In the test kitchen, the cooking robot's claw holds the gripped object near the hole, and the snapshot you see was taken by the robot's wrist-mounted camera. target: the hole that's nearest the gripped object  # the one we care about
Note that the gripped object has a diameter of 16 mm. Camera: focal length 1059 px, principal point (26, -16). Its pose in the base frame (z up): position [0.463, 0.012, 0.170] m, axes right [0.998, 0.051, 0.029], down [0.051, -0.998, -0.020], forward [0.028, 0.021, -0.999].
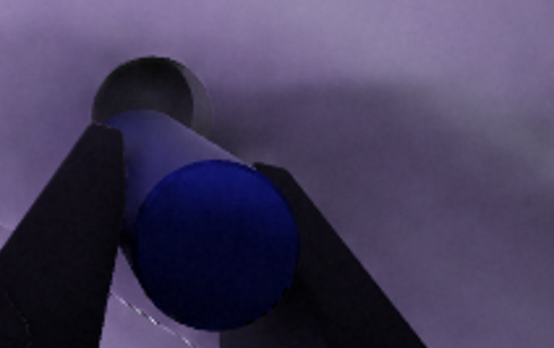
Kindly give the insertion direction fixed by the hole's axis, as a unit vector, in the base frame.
[0.00, 0.00, -1.00]

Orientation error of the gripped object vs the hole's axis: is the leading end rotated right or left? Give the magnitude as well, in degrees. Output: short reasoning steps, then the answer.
Leading end at (140, 166)
30 mm back along its center line: (179, 207)
If it were straight, that would be at (177, 207)
The difference has a component of 2.6 px right
At about 8.93 px/mm, that's 2.6 / 8.93 = 0.3 mm
Its rear end leans asin(0.3 / 30) = 1° that way, so its leading end points left
Answer: 1° left

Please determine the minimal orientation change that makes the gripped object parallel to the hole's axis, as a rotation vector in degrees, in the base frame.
[0, -1, 0]

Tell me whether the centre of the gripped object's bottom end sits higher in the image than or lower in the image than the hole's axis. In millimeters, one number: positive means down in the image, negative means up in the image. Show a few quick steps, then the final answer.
Leading end at (140, 166), hole at (152, 116)
Gap along the axis ≈ 1.6 mm
Pushed straight in, it lands at (138, 164)
Its miss has a component of 47.8 px down in the image
Scale that way ≈ 7.1 px/mm
Offset = 47.8 / 7.1 = 6.7 mm
Answer: 6.7
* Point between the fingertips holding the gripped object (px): (162, 175)
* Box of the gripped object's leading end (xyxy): [83, 108, 197, 223]
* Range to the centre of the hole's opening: 15.2 cm
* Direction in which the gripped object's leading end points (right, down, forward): [-0.04, 0.02, 1.00]
